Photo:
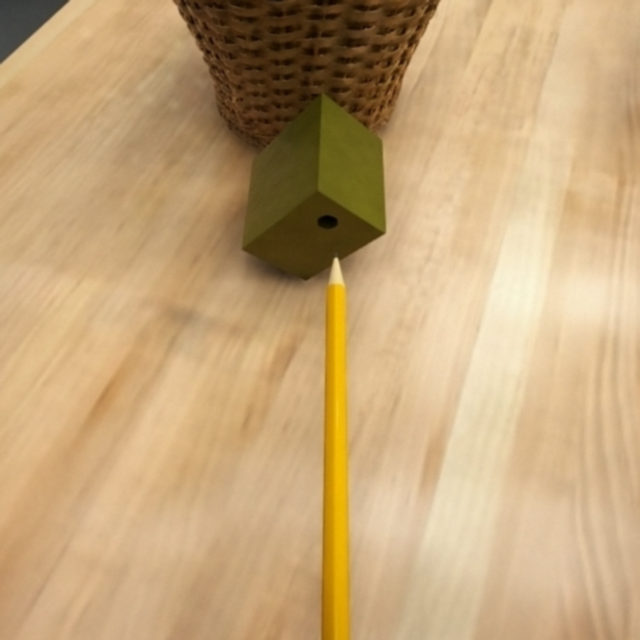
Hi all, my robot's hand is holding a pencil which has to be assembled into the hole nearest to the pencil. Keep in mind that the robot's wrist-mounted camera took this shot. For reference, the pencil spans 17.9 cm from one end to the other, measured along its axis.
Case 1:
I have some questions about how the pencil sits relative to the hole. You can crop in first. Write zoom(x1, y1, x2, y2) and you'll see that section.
zoom(250, 150, 430, 330)
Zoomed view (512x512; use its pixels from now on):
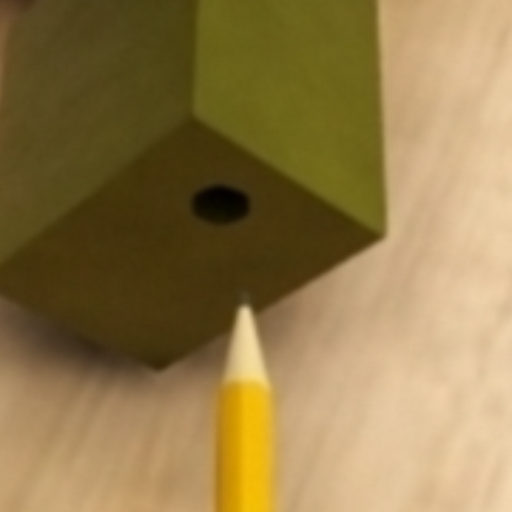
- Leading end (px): (244, 293)
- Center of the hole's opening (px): (220, 205)
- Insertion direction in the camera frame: [0.03, -0.89, 0.46]
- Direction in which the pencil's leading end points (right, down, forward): [0.02, -0.83, 0.55]
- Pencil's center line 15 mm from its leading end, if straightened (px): (242, 385)

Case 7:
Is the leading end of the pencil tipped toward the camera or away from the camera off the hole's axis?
Away

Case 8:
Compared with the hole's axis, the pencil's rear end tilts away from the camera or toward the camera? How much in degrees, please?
6° toward

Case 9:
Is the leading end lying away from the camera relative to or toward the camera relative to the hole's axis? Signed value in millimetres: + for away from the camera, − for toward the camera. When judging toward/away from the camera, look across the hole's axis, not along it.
-6.5

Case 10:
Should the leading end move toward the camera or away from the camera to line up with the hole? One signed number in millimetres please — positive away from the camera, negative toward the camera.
6.5
